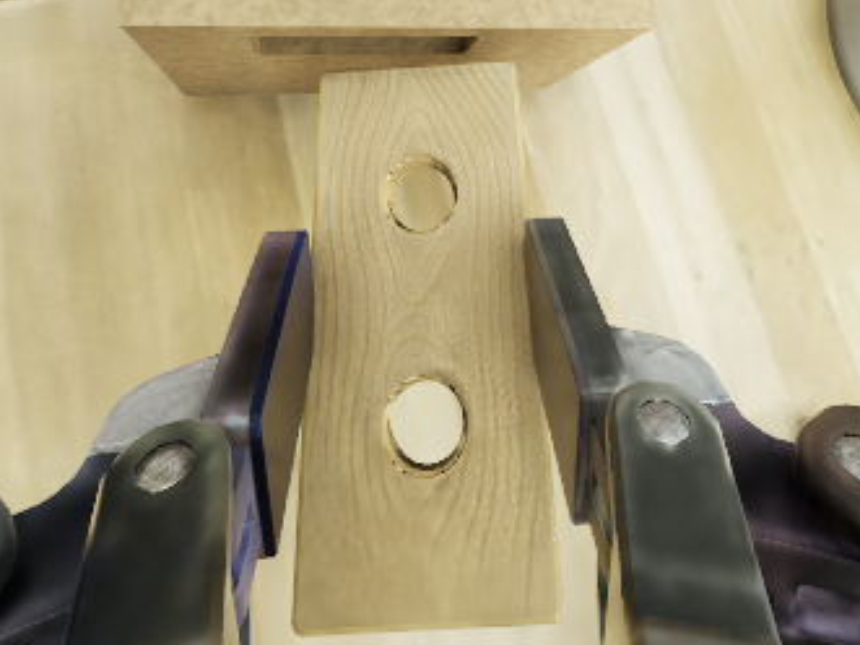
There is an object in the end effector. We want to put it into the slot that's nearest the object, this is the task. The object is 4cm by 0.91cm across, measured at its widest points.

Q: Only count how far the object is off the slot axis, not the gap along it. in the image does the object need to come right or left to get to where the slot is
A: left
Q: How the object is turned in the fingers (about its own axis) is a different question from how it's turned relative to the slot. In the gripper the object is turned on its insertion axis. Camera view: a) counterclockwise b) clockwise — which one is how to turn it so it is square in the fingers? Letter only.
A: b
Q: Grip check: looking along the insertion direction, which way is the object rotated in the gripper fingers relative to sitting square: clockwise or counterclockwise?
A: Counterclockwise
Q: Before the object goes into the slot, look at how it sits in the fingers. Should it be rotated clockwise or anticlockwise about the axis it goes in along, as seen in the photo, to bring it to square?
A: It should be rotated clockwise.
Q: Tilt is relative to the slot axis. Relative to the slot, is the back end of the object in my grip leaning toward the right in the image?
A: No
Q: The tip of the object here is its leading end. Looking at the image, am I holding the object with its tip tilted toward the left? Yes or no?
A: No
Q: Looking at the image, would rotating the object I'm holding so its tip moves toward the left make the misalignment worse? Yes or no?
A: No
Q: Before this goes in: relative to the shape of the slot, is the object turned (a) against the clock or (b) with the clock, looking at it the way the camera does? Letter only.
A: a
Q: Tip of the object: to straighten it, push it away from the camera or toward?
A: Toward
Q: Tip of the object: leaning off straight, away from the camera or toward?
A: Away
